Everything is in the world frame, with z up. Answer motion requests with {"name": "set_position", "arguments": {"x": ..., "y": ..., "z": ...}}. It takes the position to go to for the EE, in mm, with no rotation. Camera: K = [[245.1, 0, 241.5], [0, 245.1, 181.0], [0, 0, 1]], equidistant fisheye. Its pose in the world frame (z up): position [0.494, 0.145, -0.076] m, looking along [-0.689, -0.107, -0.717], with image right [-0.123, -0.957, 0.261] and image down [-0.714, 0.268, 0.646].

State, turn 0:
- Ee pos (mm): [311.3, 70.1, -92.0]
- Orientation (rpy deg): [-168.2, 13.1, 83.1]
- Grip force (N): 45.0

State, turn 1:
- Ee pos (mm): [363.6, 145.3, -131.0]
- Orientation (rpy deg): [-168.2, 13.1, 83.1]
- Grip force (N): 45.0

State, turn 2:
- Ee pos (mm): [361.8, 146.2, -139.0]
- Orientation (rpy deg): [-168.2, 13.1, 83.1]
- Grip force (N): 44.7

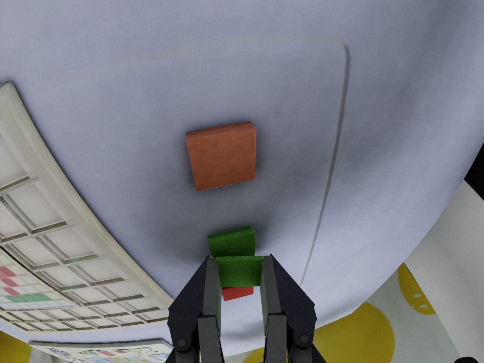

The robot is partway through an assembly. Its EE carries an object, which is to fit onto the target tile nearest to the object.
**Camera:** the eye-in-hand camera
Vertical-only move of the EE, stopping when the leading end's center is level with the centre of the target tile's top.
{"name": "set_position", "arguments": {"x": 361.8, "y": 146.2, "z": -149.8}}

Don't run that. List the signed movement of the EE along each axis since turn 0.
[50.5, 76.1, -47.0]
